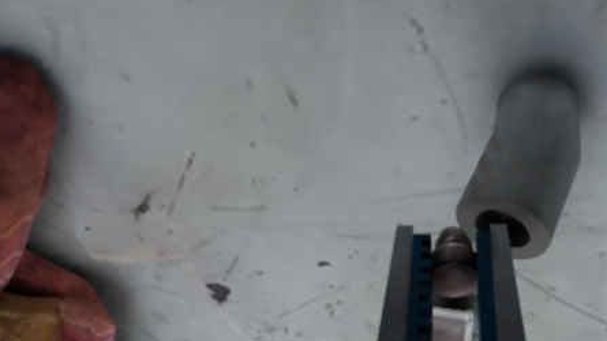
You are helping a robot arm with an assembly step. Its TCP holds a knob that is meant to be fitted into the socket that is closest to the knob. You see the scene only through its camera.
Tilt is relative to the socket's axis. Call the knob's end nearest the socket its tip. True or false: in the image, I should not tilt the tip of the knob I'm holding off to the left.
True
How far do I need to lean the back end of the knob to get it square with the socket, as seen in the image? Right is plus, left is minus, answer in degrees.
-16.7°
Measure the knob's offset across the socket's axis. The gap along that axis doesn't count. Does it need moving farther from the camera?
Yes.
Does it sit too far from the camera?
No.
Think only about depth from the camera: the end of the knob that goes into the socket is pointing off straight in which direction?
Away from the camera
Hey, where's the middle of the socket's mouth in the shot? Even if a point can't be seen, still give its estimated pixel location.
(501, 229)
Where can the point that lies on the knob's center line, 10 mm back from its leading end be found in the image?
(453, 267)
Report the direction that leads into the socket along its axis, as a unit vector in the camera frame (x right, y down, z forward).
[0.35, -0.75, 0.56]
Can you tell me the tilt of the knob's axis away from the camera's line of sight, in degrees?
41.0°
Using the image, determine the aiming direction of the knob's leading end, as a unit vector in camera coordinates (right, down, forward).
[-0.01, -0.62, 0.78]
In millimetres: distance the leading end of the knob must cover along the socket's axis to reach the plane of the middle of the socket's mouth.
11.1 mm
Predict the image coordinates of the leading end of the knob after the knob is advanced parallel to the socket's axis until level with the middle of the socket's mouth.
(470, 202)
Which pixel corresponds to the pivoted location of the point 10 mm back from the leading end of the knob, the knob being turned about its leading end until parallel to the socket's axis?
(437, 272)
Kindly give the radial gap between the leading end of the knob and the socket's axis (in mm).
11.0 mm
